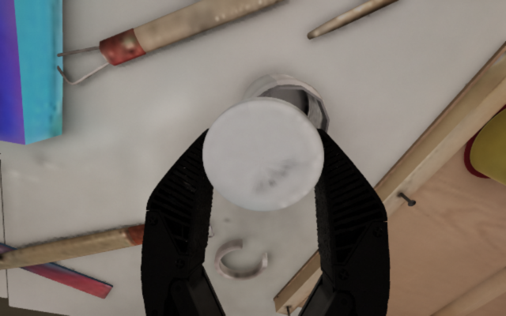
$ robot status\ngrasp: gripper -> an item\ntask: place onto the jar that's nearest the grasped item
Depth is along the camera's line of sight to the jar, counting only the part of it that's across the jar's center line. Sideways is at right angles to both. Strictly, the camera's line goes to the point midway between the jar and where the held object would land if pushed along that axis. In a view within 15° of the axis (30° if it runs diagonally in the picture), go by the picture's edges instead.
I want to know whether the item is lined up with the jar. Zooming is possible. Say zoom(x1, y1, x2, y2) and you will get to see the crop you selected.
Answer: zoom(120, 0, 390, 270)
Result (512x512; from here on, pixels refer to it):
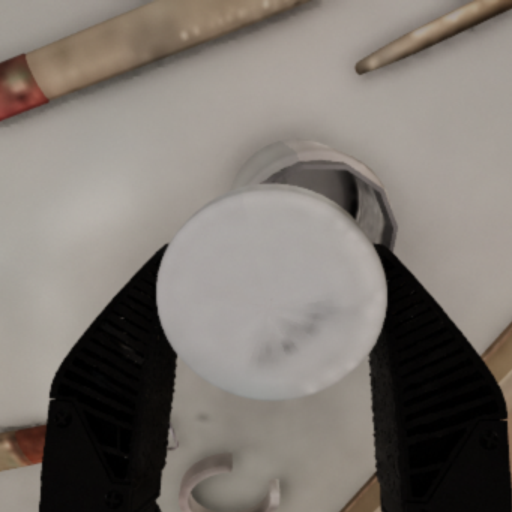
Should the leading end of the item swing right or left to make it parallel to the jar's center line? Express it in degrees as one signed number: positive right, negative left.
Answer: -6.5
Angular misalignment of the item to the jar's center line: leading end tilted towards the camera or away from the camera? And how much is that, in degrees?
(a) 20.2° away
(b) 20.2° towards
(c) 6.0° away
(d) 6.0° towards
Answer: c
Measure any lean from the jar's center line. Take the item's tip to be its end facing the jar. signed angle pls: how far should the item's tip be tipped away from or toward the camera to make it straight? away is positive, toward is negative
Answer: -6.0°
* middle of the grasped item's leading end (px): (270, 293)
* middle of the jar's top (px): (317, 247)
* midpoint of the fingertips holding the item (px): (273, 232)
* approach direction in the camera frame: [-0.06, -0.45, 0.89]
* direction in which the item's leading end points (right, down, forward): [0.09, -0.41, 0.91]
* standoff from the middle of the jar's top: 22.5 mm
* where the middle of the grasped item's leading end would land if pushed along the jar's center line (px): (263, 263)
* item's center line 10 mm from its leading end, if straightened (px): (274, 310)
